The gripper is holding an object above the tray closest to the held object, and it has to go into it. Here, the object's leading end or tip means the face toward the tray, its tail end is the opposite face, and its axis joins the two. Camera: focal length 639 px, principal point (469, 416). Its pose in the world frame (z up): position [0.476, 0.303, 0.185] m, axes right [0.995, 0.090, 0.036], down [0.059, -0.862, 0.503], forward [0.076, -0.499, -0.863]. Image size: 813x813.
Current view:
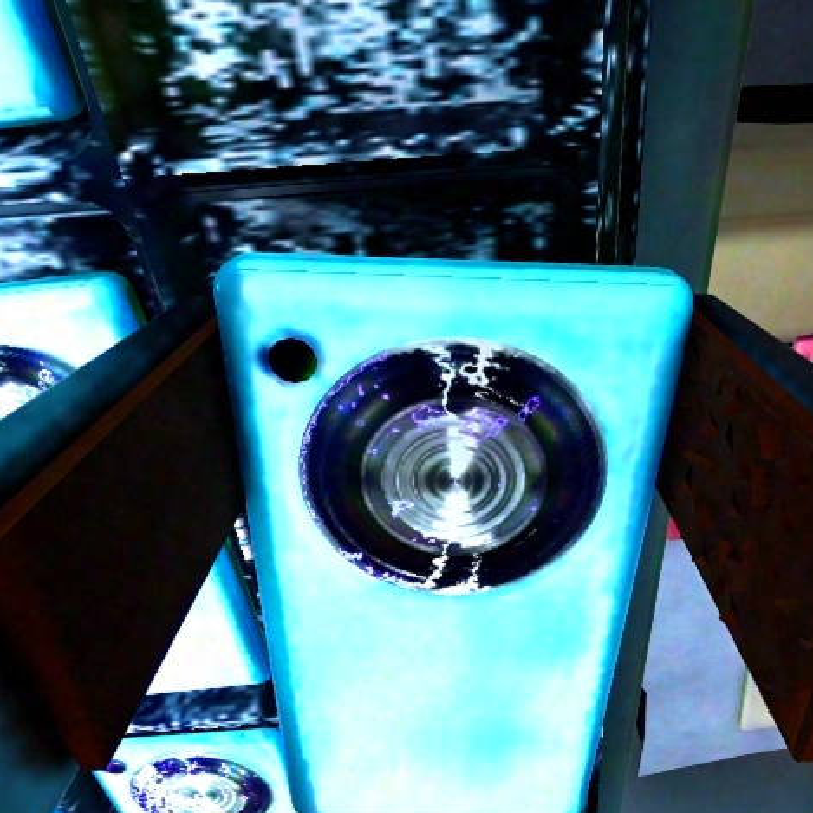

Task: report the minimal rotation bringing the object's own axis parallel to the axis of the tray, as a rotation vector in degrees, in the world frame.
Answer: [2, 1, 0]
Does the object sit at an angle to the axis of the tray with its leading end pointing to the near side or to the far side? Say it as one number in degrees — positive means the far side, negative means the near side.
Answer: 2
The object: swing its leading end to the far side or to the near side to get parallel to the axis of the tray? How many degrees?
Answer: near side, 2 degrees
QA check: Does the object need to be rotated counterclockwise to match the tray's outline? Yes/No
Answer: Yes
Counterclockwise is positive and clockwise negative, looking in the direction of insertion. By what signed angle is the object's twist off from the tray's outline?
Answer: -6°
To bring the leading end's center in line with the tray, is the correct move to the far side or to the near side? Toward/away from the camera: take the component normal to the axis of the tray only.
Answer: far side
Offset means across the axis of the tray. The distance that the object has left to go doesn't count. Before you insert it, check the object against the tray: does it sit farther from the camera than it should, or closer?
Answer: Closer
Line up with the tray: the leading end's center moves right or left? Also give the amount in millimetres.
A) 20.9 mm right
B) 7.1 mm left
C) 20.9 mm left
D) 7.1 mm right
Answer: B
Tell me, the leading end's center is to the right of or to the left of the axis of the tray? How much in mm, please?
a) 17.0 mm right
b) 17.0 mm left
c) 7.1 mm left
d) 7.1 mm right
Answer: d
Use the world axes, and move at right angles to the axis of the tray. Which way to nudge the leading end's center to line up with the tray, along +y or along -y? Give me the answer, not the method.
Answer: -y
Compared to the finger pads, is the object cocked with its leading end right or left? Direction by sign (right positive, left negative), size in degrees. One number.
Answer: 0
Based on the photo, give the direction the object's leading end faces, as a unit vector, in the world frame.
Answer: [0.02, -0.03, -1.00]
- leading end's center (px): (446, 589)
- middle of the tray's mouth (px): (409, 506)
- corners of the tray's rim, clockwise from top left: (137, 193), (588, 159), (573, 695), (301, 715)
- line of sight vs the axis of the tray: 38 degrees
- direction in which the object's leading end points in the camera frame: [-0.02, -0.48, 0.88]
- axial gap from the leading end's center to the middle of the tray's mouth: 28.2 mm
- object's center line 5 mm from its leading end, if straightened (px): (446, 613)
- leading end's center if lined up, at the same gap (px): (401, 615)
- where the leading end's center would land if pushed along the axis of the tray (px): (445, 483)
